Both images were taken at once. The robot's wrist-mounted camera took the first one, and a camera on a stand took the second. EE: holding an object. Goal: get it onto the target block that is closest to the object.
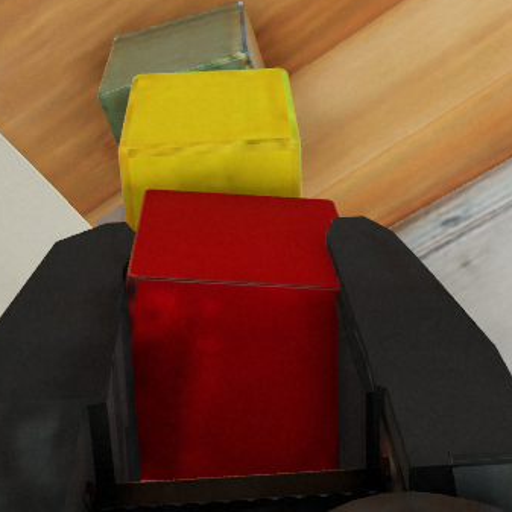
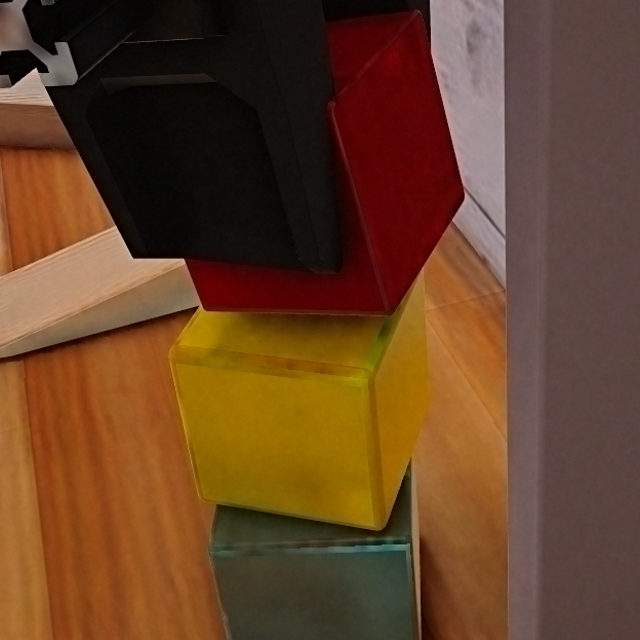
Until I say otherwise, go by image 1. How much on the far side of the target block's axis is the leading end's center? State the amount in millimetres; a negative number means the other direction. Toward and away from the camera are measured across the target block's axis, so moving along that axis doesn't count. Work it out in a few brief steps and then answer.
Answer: Image 1: leading end at (233, 276), target block at (214, 224)
Image 2: leading end at (339, 255), target block at (300, 300)
Let g be the gap along the axis, d the offset away from image 1's camera, and s the offset to the right in image 1
s ≈ 3.0 mm
In image 1 it looks 8.1 mm out along the axis: 0.57 g + 0.82 d - 0.01 s = 8.1
In image 2 it looks 5.4 mm out along the axis: 0.82 g - 0.25 d + 0.52 s = 5.4
Solving: g = 6.4 mm, d = 5.5 mm
Final answer: 5.5
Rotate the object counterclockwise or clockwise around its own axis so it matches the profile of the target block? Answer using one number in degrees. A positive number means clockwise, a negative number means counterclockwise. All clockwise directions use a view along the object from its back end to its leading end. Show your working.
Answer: Across its leading end, its midline runs from (139, 271) to (326, 282)
Matched to the target block, that would run from (139, 281) to (326, 272)
So it's rolled about 7° clockwise
Final answer: -7
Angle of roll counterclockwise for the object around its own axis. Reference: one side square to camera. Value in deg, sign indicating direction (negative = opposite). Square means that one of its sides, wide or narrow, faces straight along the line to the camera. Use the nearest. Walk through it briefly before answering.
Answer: Across its leading end, its midline runs from (139, 271) to (326, 282)
Square to the camera, that would run from (139, 280) to (326, 273)
So it's rolled about 6° clockwise
Final answer: -6
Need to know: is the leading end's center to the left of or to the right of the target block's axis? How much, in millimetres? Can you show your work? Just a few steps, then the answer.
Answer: Leading end at (233, 276), target block at (214, 224)
Gap along the axis ≈ 6.4 mm
Pushed straight on, it lands at (232, 252)
Its miss has a component of 18.2 px right
Scale that way ≈ 6.13 px/mm
Offset = 18.2 / 6.13 = 3.0 mm
Final answer: 3.0 mm right
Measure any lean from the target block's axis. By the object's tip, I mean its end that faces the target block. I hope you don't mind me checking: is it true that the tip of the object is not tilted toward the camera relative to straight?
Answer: Yes
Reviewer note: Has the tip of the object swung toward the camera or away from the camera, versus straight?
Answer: The tip has swung 11° away from the camera.
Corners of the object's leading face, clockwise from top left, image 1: (144, 187), (334, 199), (318, 362), (134, 352)
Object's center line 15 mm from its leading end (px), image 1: (234, 327)
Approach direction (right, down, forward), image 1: [-0.03, -0.37, 0.93]
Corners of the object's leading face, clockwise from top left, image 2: (298, 203), (467, 198), (391, 320), (204, 315)
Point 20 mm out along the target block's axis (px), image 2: (284, 176)
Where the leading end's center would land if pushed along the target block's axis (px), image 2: (343, 292)
